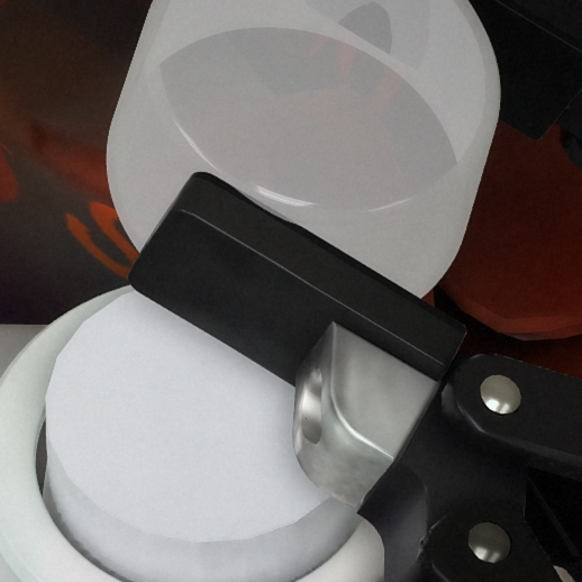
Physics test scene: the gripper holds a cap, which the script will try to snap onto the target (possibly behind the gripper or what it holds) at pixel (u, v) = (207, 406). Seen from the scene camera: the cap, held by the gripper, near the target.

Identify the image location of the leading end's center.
(288, 175)

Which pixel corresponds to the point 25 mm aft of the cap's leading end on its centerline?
(324, 66)

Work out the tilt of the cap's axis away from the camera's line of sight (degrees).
33°

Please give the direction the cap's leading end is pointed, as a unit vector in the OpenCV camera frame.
[-0.15, 0.48, 0.86]

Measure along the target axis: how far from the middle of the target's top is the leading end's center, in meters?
0.0158 m

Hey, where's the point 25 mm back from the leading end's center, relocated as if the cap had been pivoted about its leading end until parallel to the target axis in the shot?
(293, 50)

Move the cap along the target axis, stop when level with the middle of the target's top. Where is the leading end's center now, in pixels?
(285, 251)

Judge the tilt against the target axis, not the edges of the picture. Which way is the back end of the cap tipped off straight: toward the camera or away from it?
The back end is tipped toward the camera.

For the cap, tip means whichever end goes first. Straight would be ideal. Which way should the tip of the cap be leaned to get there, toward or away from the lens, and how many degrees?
Toward the lens, 5°

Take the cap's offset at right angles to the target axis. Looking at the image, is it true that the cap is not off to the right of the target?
No

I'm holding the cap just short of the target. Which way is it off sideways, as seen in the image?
Right.

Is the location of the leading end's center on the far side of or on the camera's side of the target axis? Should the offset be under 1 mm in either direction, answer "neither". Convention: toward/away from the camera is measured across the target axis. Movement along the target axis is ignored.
Far side

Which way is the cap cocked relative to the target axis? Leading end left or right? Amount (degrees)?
Left, 9°

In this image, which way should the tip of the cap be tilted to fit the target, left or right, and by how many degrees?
Right, 9 degrees
